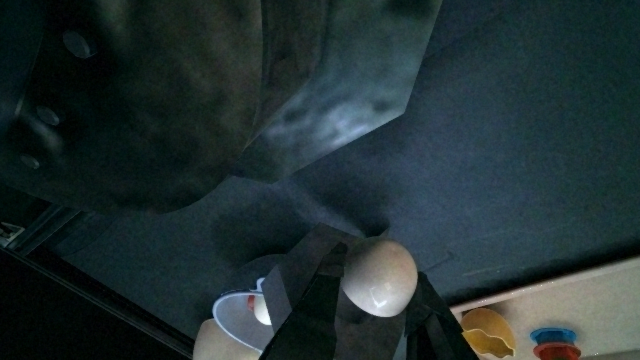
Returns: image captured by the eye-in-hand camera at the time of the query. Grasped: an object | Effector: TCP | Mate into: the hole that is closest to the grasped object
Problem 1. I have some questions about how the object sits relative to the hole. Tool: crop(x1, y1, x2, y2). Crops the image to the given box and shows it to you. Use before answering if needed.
crop(280, 180, 460, 360)
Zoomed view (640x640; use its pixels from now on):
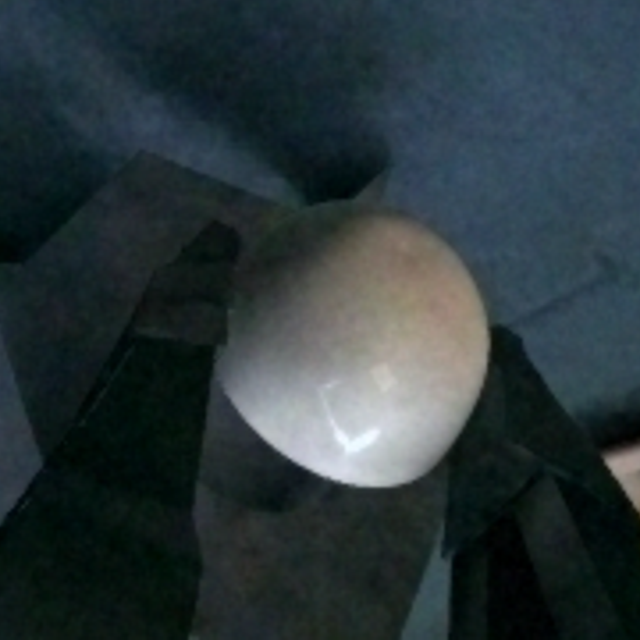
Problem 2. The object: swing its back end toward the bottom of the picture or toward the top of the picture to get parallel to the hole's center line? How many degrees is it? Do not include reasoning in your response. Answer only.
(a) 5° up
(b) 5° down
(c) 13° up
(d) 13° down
d
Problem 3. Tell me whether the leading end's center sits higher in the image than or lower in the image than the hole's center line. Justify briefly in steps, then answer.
Leading end at [331, 363], hole at [246, 384]
Gap along the axis ≈ 19.4 mm
Pushed straight in, it lands at [262, 412]
Its miss has a component of 31.8 px toward the bottom of the picture
Scale that way ≈ 6.57 px/mm
Offset = 31.8 / 6.57 = 4.8 mm
So: lower
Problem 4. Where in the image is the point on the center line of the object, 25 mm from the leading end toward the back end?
[401, 260]
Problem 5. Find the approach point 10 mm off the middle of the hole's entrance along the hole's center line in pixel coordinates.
[280, 359]
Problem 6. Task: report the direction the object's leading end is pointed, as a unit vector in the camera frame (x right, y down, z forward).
[-0.28, 0.76, 0.59]
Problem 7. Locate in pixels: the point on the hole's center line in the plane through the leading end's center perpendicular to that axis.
[313, 333]
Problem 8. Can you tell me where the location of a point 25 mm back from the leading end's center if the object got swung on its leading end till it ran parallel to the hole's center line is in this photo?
[437, 287]
